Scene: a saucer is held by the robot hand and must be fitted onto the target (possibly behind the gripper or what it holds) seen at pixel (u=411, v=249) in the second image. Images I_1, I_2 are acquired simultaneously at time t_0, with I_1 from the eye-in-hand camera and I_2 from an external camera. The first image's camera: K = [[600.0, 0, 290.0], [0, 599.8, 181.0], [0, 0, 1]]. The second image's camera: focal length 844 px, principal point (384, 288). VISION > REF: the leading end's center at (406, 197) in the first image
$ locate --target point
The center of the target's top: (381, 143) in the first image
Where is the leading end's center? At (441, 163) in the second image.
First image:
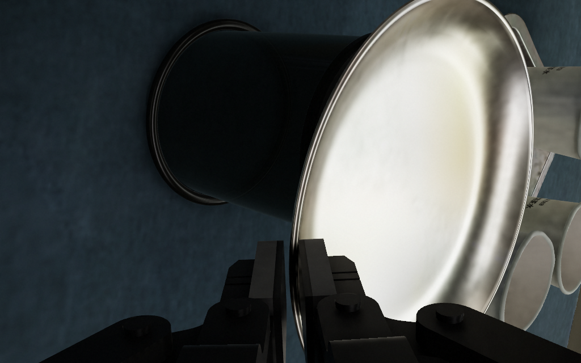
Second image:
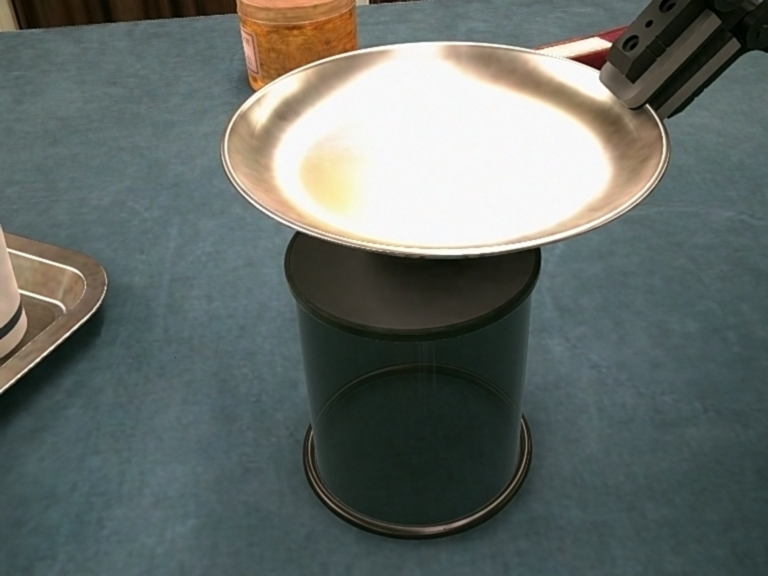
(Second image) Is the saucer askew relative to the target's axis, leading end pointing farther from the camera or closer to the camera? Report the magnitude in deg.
0 degrees
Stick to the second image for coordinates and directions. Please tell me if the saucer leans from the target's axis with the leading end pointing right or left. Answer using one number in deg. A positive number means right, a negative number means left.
-1
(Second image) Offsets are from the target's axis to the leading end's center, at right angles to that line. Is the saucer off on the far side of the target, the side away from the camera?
Yes
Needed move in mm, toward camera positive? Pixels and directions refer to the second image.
17.0 mm
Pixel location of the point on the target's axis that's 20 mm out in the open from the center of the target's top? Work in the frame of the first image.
(426, 152)
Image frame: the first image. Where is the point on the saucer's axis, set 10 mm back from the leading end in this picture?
(430, 204)
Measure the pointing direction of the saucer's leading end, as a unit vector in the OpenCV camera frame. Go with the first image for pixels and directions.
[-0.70, -0.21, 0.68]
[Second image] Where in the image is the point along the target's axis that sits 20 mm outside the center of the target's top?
(409, 197)
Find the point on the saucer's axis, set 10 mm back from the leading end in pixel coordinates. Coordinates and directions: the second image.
(441, 135)
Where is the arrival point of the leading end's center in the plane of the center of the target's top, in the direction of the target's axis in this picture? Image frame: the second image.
(441, 220)
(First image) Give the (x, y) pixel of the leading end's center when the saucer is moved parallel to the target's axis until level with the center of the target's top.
(356, 184)
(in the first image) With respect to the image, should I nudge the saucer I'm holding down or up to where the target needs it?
up
